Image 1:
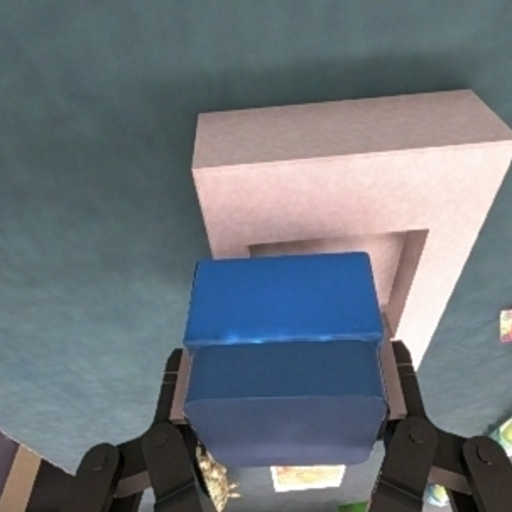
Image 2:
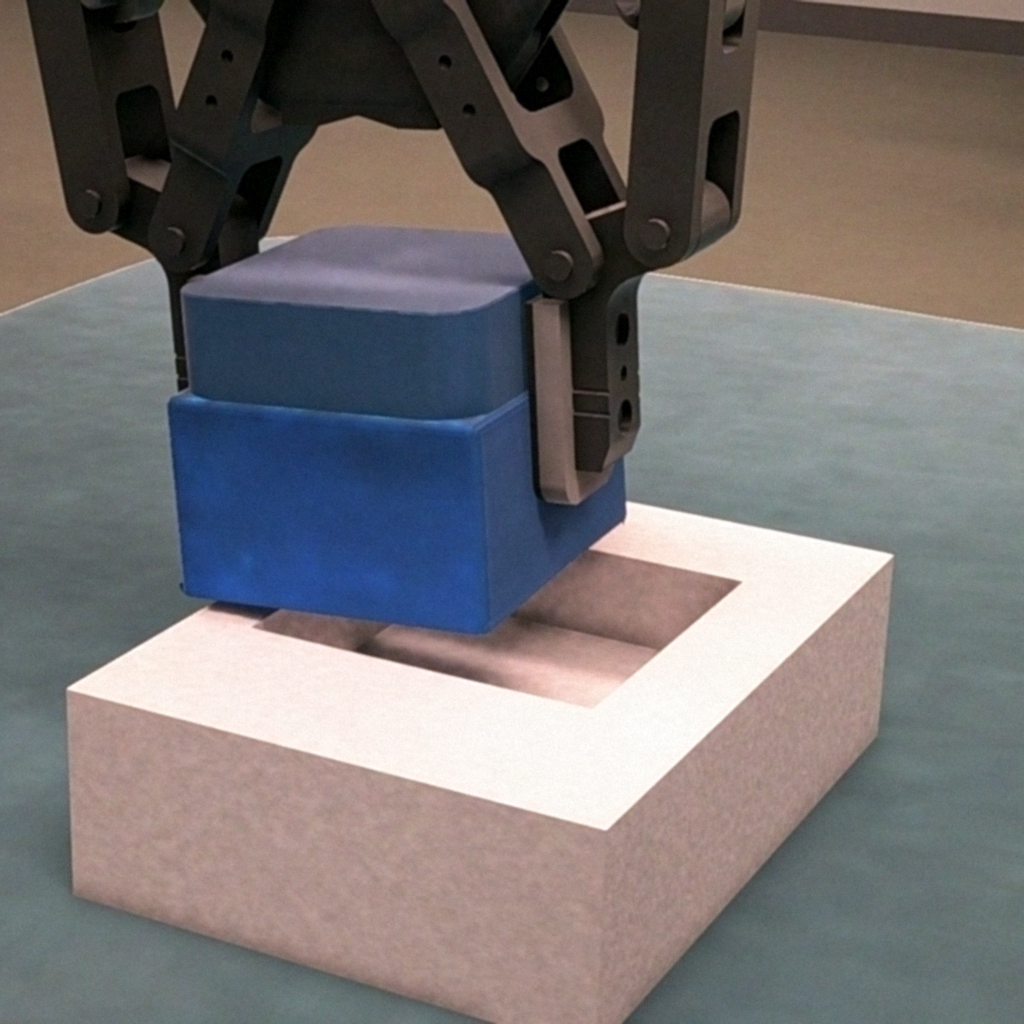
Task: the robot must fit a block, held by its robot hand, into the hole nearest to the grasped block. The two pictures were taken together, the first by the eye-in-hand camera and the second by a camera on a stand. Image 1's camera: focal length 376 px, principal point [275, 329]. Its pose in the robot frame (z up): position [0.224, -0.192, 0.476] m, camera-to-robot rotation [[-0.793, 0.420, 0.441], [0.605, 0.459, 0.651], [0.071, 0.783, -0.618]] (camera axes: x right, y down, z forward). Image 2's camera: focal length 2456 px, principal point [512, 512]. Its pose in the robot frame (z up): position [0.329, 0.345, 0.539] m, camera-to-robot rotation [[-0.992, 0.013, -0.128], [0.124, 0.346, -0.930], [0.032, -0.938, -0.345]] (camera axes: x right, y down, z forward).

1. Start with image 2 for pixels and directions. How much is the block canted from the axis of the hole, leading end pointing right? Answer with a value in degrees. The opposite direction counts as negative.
4
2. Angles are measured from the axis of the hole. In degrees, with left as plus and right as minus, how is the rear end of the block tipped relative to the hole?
+4°
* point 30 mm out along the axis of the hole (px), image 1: [344, 355]
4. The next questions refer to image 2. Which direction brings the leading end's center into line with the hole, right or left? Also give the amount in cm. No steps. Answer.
right, 1.80 cm
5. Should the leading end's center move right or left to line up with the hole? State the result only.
right
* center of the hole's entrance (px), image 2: [504, 603]
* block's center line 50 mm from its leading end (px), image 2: [394, 301]
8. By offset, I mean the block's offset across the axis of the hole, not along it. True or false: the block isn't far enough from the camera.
False
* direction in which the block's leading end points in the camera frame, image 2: [0.05, 0.95, 0.32]
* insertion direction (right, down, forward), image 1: [-0.07, -0.78, 0.62]
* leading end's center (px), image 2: [410, 558]
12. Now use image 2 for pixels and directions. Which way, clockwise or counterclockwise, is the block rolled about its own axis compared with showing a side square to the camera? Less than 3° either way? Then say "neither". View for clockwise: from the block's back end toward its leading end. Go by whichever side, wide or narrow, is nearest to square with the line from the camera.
clockwise
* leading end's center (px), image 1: [286, 311]
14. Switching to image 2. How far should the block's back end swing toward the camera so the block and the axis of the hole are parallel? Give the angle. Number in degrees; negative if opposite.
2
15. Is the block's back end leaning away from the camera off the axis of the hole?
yes
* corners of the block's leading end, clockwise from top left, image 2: [179, 595], [346, 492], [627, 523], [485, 636]
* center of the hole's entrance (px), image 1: [331, 299]
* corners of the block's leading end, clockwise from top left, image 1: [196, 260], [368, 250], [353, 349], [227, 354]
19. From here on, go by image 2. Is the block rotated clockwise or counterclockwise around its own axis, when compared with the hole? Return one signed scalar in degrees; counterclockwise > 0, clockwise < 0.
1
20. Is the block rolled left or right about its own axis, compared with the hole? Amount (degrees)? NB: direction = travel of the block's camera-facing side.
right, 1°
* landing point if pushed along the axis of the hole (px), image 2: [409, 581]
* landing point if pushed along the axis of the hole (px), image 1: [285, 303]
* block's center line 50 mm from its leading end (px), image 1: [287, 420]
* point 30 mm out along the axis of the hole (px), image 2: [509, 451]
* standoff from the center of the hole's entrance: 0.47 cm
